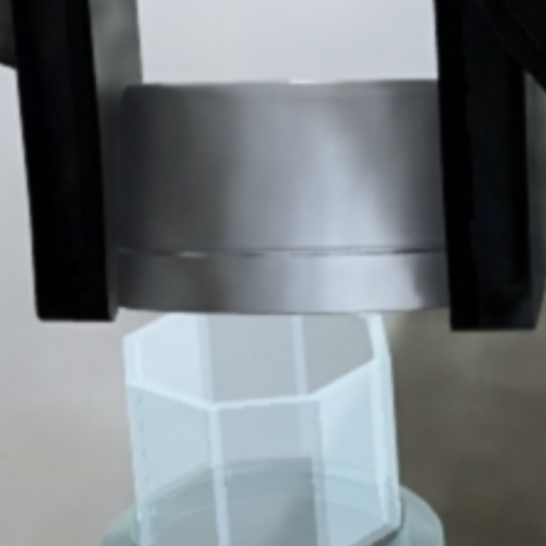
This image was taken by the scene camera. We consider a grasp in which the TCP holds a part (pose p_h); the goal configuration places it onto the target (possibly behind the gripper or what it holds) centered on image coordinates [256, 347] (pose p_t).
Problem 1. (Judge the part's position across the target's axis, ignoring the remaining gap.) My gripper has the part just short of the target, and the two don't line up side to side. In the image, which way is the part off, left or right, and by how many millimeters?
Right, 3.3 mm
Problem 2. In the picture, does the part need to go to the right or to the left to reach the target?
It needs to go to the left.
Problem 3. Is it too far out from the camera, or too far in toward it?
Too far in toward the camera, 3.8 mm.
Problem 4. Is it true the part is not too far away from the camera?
Yes
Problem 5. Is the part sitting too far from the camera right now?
No
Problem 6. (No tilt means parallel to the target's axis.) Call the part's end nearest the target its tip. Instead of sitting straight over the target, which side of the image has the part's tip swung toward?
Left
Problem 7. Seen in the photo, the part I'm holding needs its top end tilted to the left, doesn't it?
Yes
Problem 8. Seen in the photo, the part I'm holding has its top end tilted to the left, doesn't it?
No
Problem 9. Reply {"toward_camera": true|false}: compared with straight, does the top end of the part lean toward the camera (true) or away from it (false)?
{"toward_camera": false}
